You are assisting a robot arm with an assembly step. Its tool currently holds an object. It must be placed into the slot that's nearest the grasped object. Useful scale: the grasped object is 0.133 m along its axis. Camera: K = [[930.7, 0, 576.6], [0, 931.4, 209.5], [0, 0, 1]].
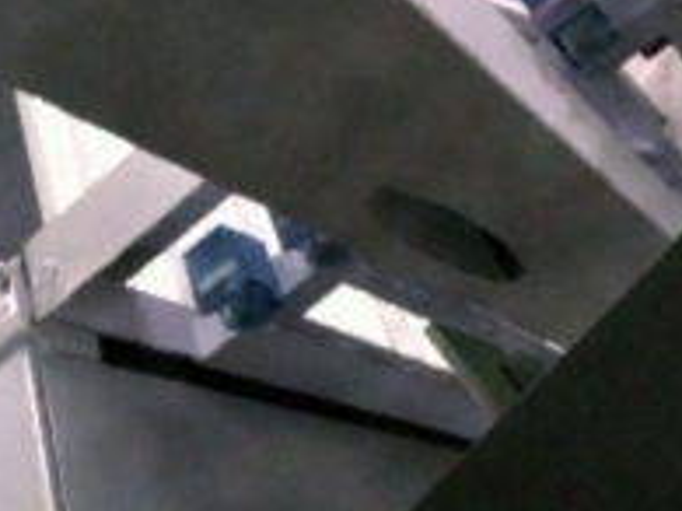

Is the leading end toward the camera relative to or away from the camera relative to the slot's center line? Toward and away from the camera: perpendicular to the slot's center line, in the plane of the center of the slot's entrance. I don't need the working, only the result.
Away
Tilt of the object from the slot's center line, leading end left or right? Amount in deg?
12° left
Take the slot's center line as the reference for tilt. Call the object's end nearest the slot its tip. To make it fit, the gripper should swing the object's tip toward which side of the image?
Right
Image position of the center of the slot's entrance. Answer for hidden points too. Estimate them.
(454, 241)
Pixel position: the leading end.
(486, 345)
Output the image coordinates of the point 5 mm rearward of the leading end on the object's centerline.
(509, 374)
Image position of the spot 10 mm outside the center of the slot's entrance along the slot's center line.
(486, 304)
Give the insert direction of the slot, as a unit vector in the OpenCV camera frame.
[-0.45, -0.73, 0.52]
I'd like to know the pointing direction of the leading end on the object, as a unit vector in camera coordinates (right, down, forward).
[-0.62, -0.63, 0.46]
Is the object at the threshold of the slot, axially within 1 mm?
No
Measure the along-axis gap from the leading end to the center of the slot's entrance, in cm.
1.00
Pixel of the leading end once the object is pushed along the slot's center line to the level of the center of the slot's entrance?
(456, 284)
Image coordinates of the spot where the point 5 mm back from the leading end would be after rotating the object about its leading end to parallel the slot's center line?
(502, 378)
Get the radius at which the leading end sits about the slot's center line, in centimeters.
0.98
